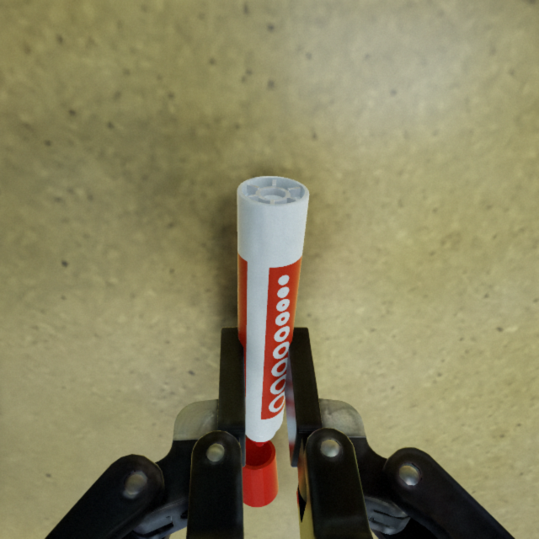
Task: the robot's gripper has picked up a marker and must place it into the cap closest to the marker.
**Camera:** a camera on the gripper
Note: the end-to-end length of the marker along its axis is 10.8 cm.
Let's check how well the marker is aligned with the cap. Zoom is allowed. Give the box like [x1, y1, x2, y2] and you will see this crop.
[200, 370, 350, 520]
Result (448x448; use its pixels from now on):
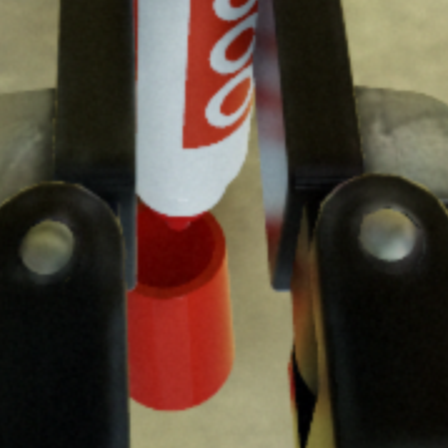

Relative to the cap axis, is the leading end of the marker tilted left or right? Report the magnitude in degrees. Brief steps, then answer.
Leading end at (177, 219)
30 mm back along its center line: (185, 70)
If it were straight, that would be at (168, 49)
The difference has a component of 15.9 px right
At about 8.36 px/mm, that's 15.9 / 8.36 = 1.9 mm
Its rear end leans asin(1.9 / 30) = 4° that way, so its leading end points left
=> left, 4 deg

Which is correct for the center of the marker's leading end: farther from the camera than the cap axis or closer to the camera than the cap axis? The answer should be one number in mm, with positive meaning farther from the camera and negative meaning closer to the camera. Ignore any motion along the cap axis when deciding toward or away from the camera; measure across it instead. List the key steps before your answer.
Leading end at (177, 219), cap at (166, 245)
Gap along the axis ≈ 8.6 mm
Pushed straight in, it lands at (180, 262)
Its miss has a component of 18.4 px closer to the camera
Scale that way ≈ 6.32 px/mm
Offset = 18.4 / 6.32 = 2.9 mm
=> -2.9

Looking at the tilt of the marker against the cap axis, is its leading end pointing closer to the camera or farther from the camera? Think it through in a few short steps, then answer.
If it were straight, the marker would be seen about 39° from end-on
It's seen about 33° from end-on
Its rear end leans 39 - 33 = 6° closer to the camera, so its leading end points farther from the camera
=> farther
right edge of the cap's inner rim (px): (214, 241)
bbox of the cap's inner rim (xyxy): [118, 206, 214, 287]
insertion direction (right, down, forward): [0.03, 0.88, 0.48]
